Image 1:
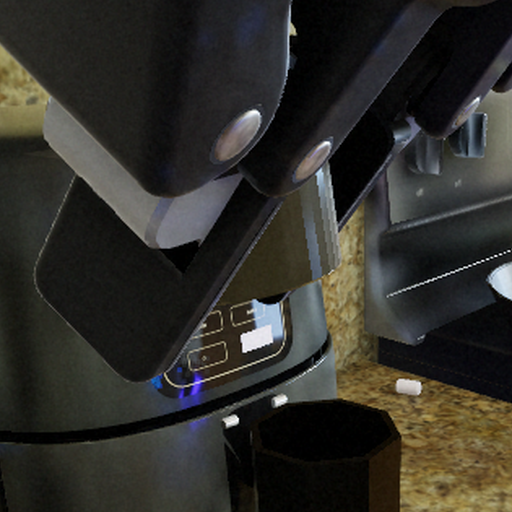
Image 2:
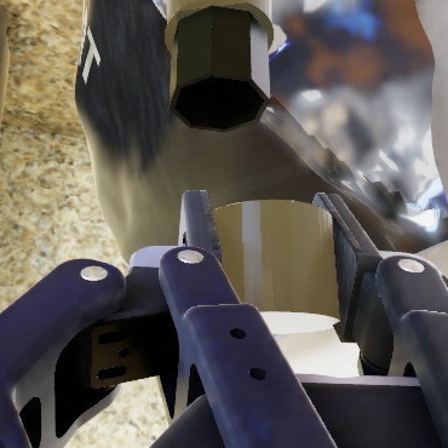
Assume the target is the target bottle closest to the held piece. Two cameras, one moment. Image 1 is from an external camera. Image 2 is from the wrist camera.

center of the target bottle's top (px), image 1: (323, 429)
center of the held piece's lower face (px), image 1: (234, 276)
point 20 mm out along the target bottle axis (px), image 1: (320, 318)
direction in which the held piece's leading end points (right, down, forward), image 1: [0.12, 0.90, 0.42]
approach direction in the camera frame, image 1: [0.00, 0.90, 0.44]
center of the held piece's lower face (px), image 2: (266, 220)
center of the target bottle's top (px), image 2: (218, 104)
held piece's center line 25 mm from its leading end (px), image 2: (270, 321)
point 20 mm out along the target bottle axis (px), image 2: (218, 171)
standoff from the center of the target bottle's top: 0.0292 m
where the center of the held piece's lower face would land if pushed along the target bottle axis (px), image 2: (262, 123)
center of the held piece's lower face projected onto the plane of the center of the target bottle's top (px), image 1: (247, 452)
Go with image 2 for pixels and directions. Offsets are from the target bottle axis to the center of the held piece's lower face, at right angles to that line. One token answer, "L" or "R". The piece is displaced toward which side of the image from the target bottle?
R
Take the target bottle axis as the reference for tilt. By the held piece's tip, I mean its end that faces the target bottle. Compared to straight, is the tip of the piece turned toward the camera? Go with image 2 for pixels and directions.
Yes
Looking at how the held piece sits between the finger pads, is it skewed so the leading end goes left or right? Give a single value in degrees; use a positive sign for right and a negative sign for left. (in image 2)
0
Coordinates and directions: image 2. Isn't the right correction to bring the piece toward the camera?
Yes
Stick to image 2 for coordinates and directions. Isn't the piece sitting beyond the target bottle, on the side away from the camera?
Yes
